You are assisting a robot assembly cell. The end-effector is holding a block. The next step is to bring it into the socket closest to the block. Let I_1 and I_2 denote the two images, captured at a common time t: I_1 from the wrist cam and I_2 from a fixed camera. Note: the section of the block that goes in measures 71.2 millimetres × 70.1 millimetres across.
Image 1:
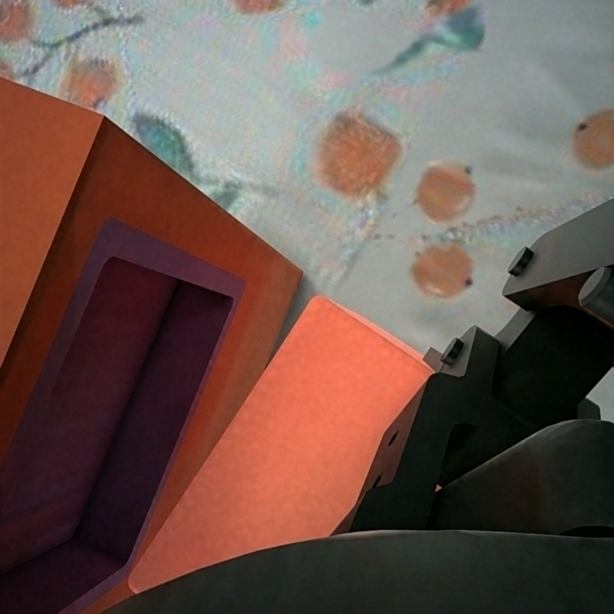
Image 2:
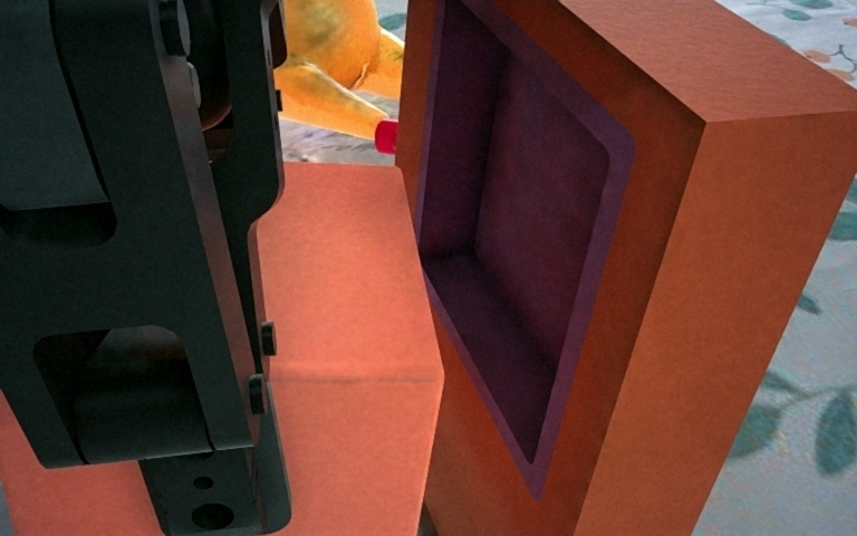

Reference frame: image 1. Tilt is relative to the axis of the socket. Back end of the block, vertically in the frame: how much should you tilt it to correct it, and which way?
12°, up
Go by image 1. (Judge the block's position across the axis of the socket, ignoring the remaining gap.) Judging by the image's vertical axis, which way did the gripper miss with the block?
Up
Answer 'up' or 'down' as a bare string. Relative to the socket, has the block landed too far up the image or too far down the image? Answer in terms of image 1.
up
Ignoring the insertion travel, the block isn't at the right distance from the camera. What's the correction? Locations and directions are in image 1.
Bring it closer to the camera.
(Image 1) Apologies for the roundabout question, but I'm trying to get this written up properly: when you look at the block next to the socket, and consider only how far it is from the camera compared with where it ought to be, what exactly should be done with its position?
Move it closer to the camera
